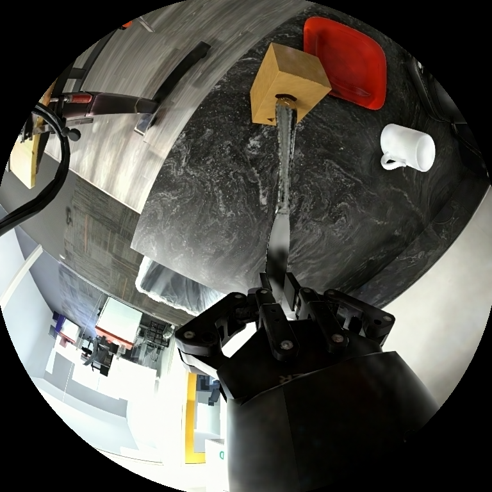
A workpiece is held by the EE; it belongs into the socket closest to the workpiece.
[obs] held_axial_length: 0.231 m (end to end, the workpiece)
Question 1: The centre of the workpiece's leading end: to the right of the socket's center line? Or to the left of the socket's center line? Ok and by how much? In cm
0.01 cm left

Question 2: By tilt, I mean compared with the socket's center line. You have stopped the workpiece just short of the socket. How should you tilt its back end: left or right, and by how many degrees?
Right, 7°

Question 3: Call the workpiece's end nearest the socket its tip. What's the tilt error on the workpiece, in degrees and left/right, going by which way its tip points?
7° right

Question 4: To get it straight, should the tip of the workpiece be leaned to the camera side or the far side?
Lean it 6° to the far side.

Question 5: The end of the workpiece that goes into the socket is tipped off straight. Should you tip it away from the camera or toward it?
away
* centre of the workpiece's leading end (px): (286, 98)
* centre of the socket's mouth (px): (286, 97)
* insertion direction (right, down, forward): [-0.04, -1.00, -0.09]
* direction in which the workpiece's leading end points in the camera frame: [0.06, -0.97, -0.22]
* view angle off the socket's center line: 48°
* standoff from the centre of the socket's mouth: 0.08 cm
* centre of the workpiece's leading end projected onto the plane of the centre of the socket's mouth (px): (286, 97)
